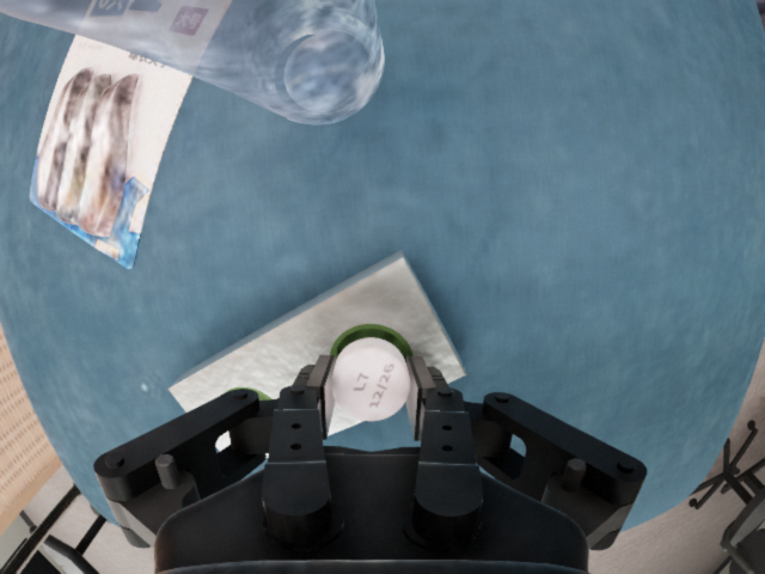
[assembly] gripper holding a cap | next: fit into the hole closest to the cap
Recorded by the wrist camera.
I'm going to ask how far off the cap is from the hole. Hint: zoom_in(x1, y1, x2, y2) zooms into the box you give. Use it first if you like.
zoom_in(300, 290, 450, 440)
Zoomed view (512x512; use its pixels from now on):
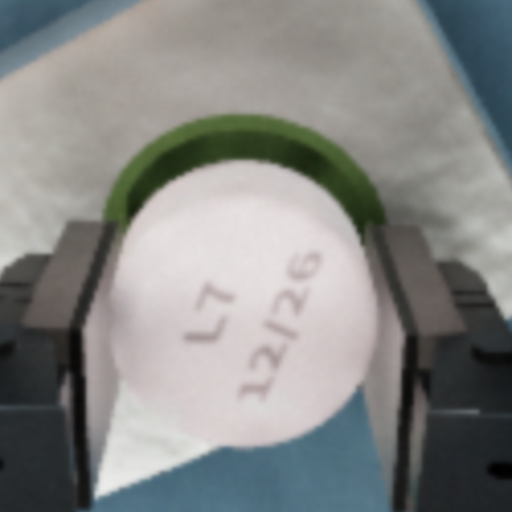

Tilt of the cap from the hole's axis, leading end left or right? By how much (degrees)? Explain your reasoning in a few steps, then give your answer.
Leading end at x=242, y=281
10 mm back along its center line: x=243, y=305
If it were straight, that would be at x=238, y=321
The difference has a component of 3.5 px right
At about 8.25 px/mm, that's 3.5 / 8.25 = 0.4 mm
Its tail end leans asin(0.4 / 10) = 2° that way, so its leading end points left
Answer: Left, 2°

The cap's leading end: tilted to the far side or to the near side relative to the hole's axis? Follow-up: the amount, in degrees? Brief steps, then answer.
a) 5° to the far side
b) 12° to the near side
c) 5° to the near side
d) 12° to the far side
If it were straight, the cap would be seen about 30° from end-on
It's seen about 18° from end-on
Its tail end leans 30 - 18 = 12° to the near side, so its leading end points to the far side
Answer: d

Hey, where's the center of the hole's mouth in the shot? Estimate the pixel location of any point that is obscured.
x=244, y=247

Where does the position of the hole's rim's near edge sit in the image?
x=256, y=130

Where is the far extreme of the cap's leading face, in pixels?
x=232, y=394

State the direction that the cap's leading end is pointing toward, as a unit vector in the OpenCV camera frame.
[-0.05, -0.06, 1.00]

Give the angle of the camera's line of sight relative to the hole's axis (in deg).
29°

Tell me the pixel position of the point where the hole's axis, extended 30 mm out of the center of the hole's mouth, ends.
x=231, y=372

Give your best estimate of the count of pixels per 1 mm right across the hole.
7.4

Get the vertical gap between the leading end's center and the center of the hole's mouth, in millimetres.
8.5 mm

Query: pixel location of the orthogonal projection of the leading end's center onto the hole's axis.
x=241, y=278

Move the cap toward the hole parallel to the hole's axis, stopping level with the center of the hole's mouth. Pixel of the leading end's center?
x=245, y=249
